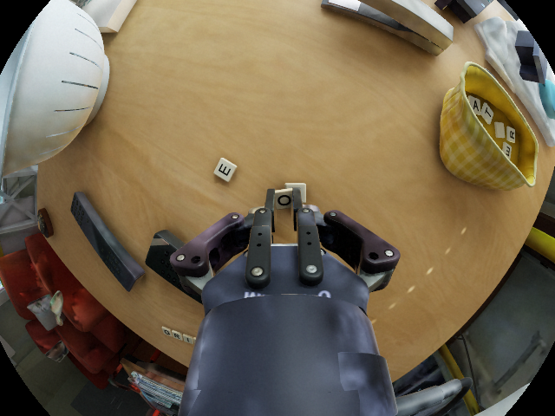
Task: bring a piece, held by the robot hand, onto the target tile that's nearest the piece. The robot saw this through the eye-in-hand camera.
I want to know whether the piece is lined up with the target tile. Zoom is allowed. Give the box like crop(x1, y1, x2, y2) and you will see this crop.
crop(230, 160, 330, 260)
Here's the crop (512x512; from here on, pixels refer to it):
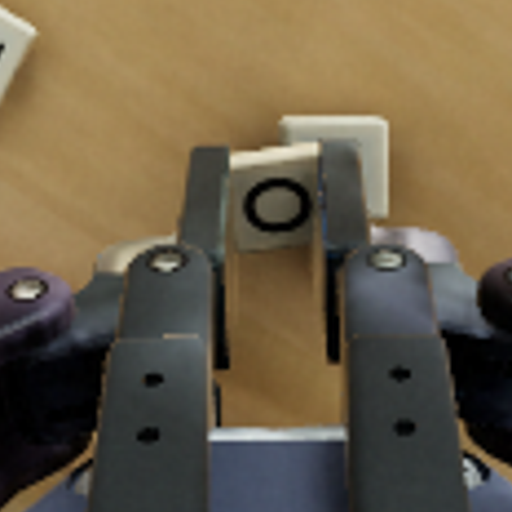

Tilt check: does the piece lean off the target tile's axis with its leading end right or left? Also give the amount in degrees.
Hard to tell from this view: probably between 22° left and 24° right. I'd look again from closer, or from another side.

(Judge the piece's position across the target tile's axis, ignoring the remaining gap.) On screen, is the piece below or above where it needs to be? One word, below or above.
below

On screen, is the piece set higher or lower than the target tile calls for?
lower

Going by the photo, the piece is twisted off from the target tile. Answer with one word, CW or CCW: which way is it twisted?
CCW

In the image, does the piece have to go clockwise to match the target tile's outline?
Yes.

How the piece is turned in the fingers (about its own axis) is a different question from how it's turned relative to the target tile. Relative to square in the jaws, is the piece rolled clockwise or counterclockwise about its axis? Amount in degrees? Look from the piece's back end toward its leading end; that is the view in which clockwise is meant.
counterclockwise, 8°

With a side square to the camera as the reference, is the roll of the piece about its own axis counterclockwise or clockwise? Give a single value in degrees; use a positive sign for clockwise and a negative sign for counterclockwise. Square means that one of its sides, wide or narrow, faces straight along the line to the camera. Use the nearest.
-8

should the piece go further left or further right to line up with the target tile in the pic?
further right

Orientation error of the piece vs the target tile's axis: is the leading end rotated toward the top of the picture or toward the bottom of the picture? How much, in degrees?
Hard to tell from this view: somewhere between 29° up and 18° down. I'd look again from closer, or from another side.

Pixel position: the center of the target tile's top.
(336, 171)

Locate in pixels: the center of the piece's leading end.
(277, 194)

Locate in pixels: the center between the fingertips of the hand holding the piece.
(277, 194)

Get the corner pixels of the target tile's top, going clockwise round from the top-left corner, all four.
(284, 120), (388, 119), (388, 222), (286, 222)

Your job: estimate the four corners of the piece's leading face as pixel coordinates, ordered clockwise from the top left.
(215, 154), (322, 139), (336, 232), (234, 246)

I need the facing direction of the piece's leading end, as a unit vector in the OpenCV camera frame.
[0.02, -0.53, 0.85]

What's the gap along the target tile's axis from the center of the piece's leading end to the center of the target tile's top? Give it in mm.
Hard to tell when looking along the axis: about 0 to 19 mm. A side view would settle it.

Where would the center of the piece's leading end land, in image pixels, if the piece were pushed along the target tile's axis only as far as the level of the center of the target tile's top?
(280, 184)
